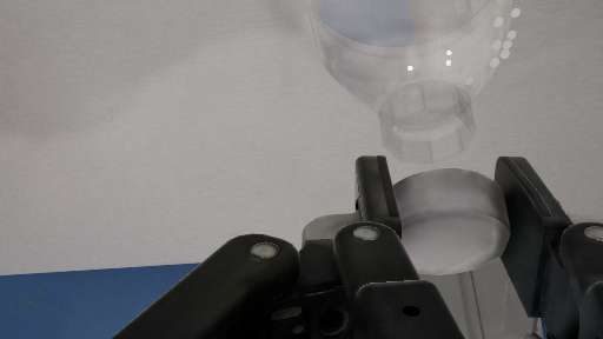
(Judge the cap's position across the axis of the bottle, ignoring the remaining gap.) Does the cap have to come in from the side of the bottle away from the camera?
No
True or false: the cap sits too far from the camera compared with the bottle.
False
